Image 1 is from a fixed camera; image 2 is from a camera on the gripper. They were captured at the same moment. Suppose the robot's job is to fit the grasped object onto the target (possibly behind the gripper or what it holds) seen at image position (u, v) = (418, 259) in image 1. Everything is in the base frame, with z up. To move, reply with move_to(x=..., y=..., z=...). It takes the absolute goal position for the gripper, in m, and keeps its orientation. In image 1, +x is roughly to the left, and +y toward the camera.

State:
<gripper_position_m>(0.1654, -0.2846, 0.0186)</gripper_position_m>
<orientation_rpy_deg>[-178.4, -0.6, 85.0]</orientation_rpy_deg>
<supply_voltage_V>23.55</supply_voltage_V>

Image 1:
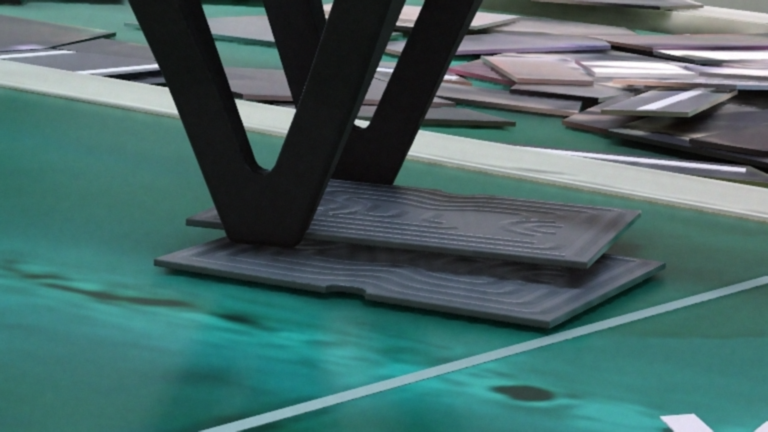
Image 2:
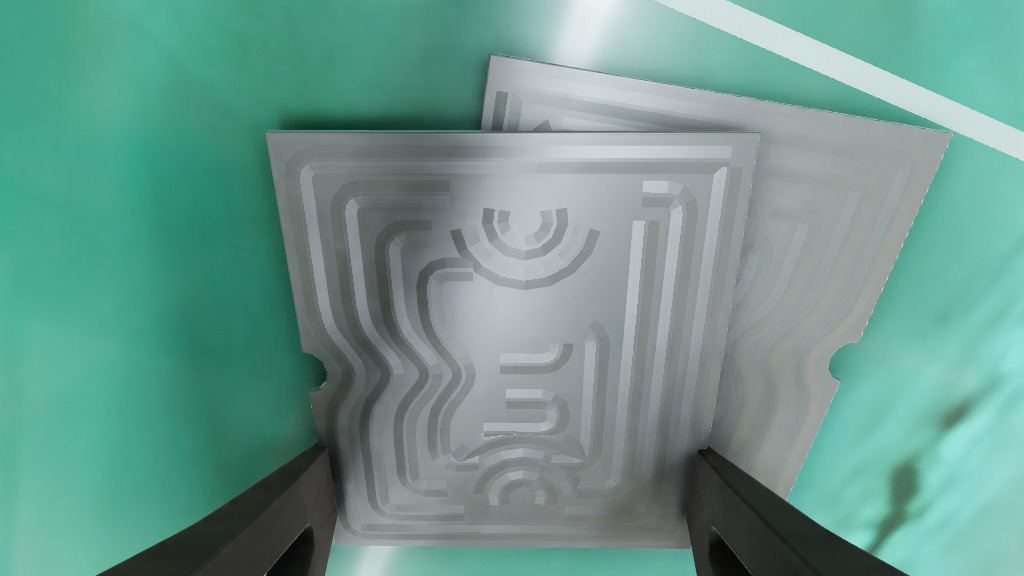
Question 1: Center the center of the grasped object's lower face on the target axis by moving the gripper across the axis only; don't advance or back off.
move_to(x=0.1625, y=-0.2595, z=0.0186)
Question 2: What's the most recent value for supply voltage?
23.55 V
